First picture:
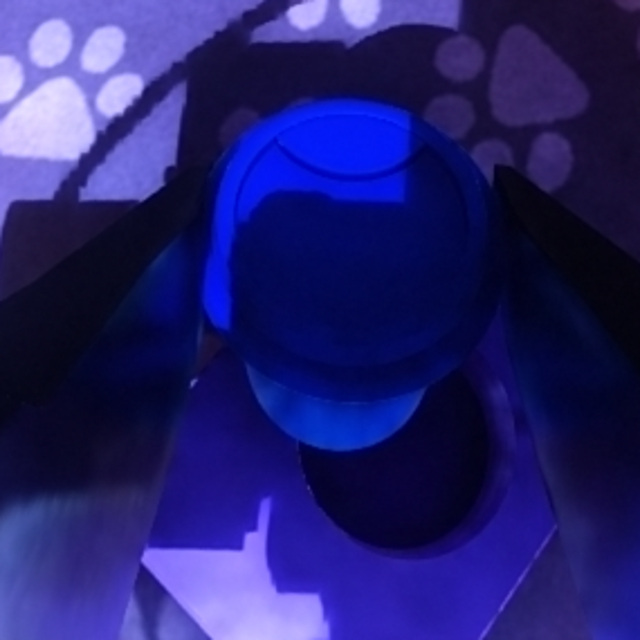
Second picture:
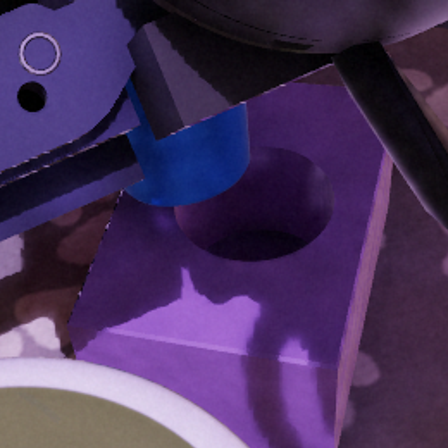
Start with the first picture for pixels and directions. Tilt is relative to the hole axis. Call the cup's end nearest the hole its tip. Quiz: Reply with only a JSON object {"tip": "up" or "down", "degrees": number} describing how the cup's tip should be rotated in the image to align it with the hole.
{"tip": "up", "degrees": 15}

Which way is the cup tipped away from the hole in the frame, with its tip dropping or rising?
dropping

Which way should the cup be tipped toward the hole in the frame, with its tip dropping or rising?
rising

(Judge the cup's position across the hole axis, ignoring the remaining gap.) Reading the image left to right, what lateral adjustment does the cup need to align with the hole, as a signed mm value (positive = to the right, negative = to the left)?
+10.1 mm

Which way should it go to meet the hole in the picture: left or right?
Right

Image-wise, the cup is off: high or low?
High

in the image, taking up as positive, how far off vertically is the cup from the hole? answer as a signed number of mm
+9.9 mm

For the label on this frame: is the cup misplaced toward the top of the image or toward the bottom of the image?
Top
